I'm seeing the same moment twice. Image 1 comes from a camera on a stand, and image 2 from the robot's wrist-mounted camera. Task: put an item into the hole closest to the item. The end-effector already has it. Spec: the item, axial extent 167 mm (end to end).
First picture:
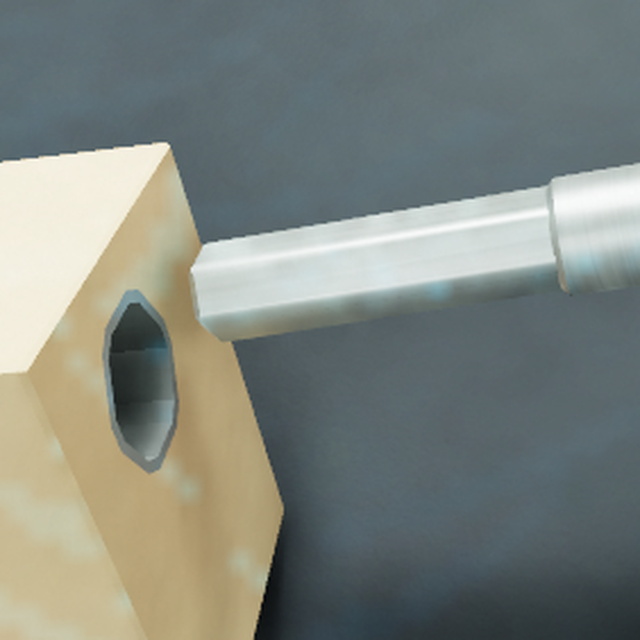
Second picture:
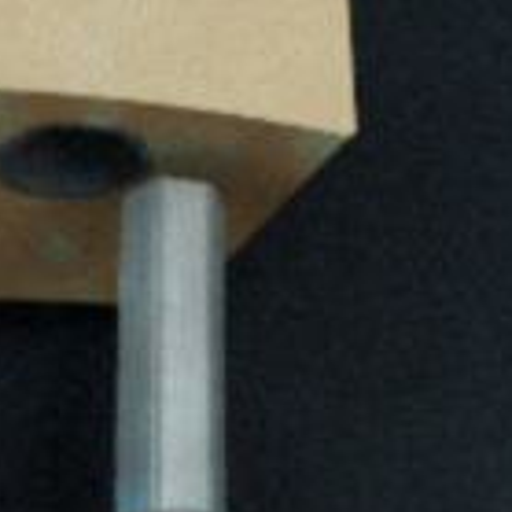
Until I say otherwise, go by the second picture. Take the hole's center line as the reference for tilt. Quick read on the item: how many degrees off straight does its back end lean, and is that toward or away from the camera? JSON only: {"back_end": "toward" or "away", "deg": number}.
{"back_end": "toward", "deg": 5}
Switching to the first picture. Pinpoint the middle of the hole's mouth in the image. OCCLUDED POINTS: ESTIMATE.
(143, 381)
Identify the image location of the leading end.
(207, 294)
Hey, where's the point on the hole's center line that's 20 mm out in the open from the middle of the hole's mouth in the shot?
(340, 360)
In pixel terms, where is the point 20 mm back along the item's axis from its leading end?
(389, 265)
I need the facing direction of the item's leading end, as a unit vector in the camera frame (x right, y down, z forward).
[-0.98, 0.15, 0.15]
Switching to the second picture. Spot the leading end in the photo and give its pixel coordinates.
(173, 197)
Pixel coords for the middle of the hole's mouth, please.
(70, 162)
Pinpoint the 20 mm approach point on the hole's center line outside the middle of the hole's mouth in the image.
(67, 326)
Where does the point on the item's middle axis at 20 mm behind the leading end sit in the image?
(171, 360)
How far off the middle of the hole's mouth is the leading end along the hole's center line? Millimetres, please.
5 mm
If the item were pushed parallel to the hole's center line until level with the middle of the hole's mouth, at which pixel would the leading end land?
(173, 159)
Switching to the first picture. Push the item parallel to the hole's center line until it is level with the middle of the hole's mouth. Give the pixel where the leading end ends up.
(162, 299)
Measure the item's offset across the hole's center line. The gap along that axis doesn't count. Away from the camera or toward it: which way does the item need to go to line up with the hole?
toward
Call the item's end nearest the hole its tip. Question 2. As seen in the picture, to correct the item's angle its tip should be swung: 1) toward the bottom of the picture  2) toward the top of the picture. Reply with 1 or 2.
2
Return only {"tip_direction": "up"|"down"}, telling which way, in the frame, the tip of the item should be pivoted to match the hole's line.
{"tip_direction": "up"}
